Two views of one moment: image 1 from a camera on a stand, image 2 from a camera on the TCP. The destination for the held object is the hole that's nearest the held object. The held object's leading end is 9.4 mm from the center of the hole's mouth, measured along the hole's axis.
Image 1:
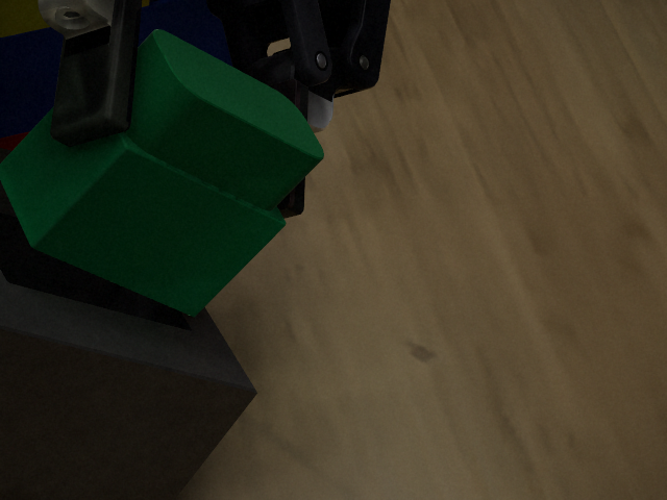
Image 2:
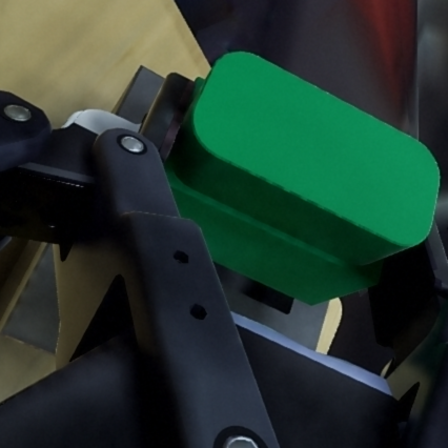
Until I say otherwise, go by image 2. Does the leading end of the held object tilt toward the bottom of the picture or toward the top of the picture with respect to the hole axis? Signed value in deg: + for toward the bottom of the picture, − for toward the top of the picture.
7.2
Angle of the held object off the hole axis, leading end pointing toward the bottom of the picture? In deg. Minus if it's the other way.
7.2
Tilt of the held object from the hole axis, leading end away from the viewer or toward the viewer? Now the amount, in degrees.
away, 1.8°
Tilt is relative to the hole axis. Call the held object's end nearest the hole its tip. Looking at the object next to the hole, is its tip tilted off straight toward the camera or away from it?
Its tip is tilted off away from the camera.
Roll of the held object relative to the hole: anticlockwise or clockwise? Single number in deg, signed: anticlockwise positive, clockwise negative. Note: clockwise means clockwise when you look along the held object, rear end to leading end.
-0.9
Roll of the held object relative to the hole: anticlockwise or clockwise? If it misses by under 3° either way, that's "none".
none
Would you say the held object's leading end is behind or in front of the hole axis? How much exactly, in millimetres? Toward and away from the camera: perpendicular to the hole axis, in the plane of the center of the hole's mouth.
behind, 2 mm
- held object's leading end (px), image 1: (96, 244)
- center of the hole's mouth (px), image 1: (80, 267)
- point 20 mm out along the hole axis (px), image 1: (120, 212)
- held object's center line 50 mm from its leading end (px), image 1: (219, 116)
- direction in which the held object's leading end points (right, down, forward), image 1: [-0.67, 0.67, 0.31]
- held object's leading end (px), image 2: (238, 219)
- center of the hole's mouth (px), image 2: (220, 226)
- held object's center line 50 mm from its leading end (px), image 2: (308, 160)
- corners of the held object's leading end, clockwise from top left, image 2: (165, 133), (338, 218), (313, 307), (123, 220)
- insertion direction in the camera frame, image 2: [-0.42, 0.27, 0.86]
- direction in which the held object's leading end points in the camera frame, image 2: [-0.34, 0.38, 0.86]
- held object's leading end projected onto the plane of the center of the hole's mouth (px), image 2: (226, 224)
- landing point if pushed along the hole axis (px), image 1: (77, 270)
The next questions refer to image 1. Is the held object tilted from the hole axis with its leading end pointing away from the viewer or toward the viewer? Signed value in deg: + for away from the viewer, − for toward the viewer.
-1.7
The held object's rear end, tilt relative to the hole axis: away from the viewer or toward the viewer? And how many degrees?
away, 1.7°
